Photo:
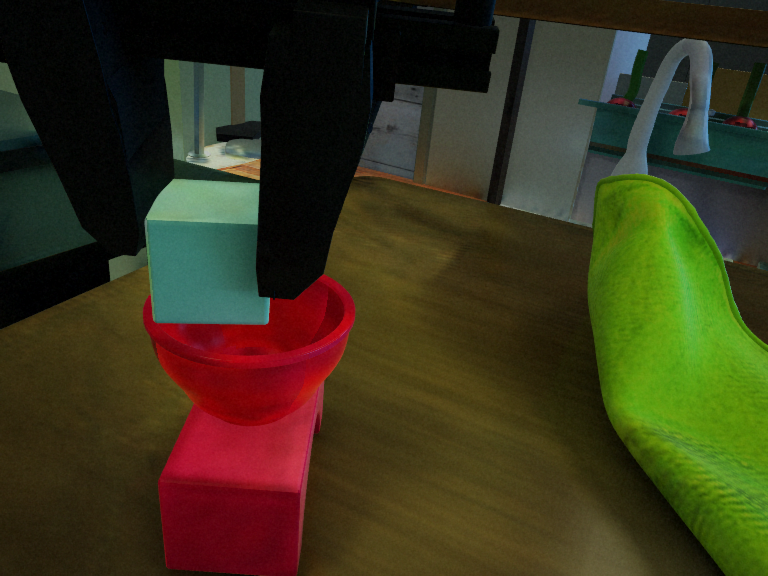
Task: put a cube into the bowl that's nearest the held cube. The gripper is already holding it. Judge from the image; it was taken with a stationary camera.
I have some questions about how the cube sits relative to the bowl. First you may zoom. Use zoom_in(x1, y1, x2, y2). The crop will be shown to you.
zoom_in(10, 60, 440, 490)
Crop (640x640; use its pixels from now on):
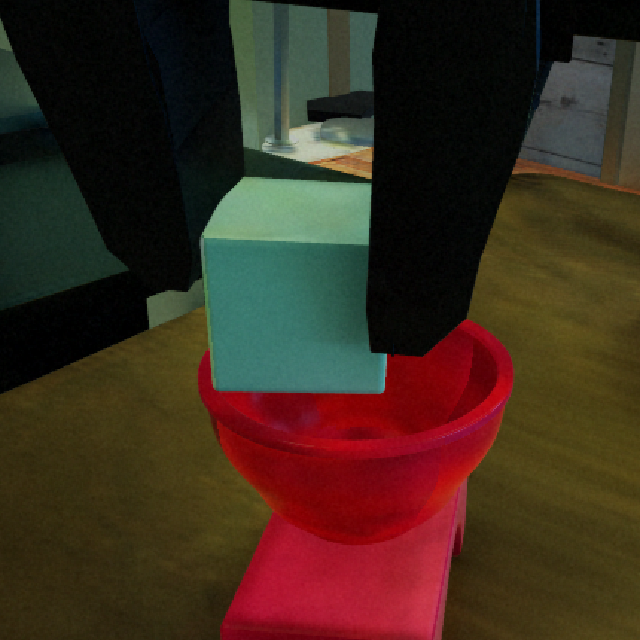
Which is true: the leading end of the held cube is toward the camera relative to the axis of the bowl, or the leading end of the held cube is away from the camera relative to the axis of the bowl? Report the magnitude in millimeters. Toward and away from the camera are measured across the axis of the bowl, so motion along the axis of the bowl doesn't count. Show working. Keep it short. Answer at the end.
Bottom at [308, 353], bowl at [361, 361]
Gap along the axis ≈ 2.5 mm
Pushed straight in, it lands at [309, 368]
Its miss has a component of 5.8 px toward the camera
Scale that way ≈ 3.21 px/mm
Offset = 5.8 / 3.21 = 1.8 mm
=> 1.8 mm toward
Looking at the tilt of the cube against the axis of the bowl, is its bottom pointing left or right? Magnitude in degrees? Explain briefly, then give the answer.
Bottom at [308, 353]
20 mm back along its center line: [304, 228]
If it were straight, that would be at [304, 227]
The difference has a component of 0.8 px right
At about 7.48 px/mm, that's 0.8 / 7.48 = 0.1 mm
Its back end leans asin(0.1 / 20) = 0° that way
=> 0°
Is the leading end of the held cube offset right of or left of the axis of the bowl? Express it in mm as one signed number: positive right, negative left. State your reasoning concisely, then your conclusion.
Bottom at [308, 353], bowl at [361, 361]
Gap along the axis ≈ 2.5 mm
Pushed straight in, it lands at [309, 368]
Its miss has a component of 52.6 px left
Scale that way ≈ 6.77 px/mm
Offset = 52.6 / 6.77 = 7.8 mm
=> -7.8
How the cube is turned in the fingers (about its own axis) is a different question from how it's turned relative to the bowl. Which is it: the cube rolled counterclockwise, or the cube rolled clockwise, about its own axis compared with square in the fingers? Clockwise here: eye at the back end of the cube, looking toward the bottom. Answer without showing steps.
Counterclockwise
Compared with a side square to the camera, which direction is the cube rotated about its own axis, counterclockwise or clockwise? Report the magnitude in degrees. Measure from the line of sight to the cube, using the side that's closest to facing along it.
6° clockwise
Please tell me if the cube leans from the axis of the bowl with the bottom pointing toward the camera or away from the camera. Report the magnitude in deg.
1° away
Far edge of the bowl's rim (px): [357, 302]
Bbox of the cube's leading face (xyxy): [211, 315, 388, 398]
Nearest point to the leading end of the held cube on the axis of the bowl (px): [361, 347]
